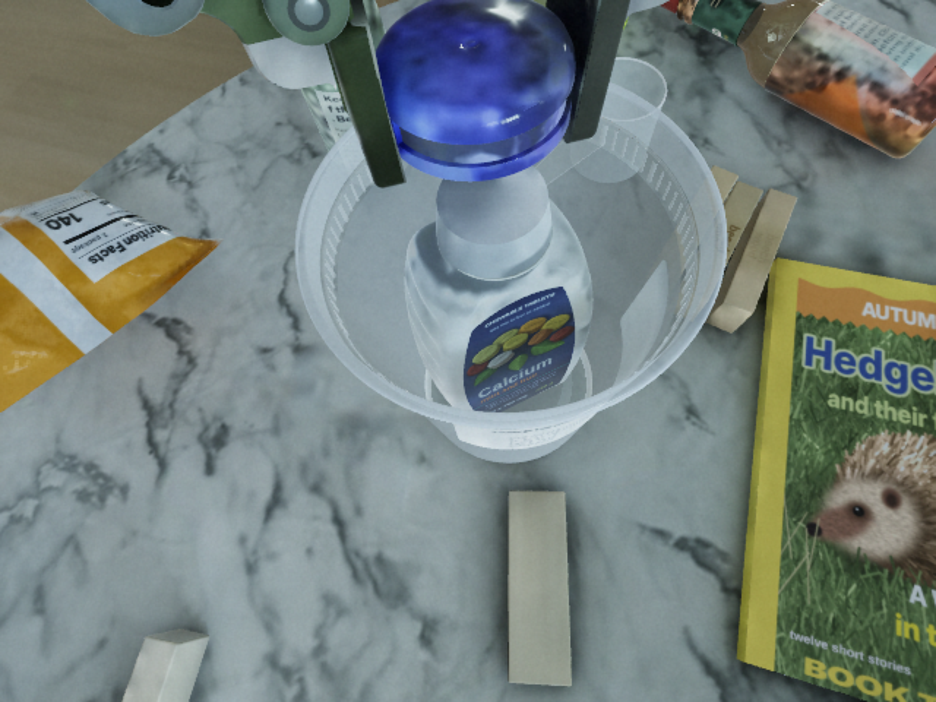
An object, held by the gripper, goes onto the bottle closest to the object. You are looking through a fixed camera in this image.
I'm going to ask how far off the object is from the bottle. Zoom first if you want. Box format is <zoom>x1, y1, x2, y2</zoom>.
<zoom>310, 0, 670, 360</zoom>
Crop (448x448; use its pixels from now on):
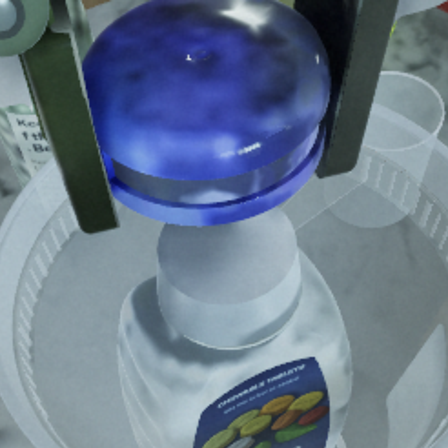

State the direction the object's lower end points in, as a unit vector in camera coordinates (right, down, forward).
[0.08, 0.44, 0.89]

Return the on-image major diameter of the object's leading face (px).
231 px

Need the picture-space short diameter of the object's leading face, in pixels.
159 px

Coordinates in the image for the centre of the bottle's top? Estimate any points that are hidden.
[226, 245]

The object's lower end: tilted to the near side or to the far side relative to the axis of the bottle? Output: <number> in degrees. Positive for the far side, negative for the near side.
-4

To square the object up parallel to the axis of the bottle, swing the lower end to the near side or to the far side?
Far side

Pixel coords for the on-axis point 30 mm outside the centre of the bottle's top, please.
[220, 132]

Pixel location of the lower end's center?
[207, 140]

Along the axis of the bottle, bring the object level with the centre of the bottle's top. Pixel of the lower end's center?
[215, 251]

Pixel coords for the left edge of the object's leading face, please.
[93, 150]

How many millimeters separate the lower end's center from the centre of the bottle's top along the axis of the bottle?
30.0 mm

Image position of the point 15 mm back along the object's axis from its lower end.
[201, 56]

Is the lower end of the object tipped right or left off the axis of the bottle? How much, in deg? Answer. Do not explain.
0°
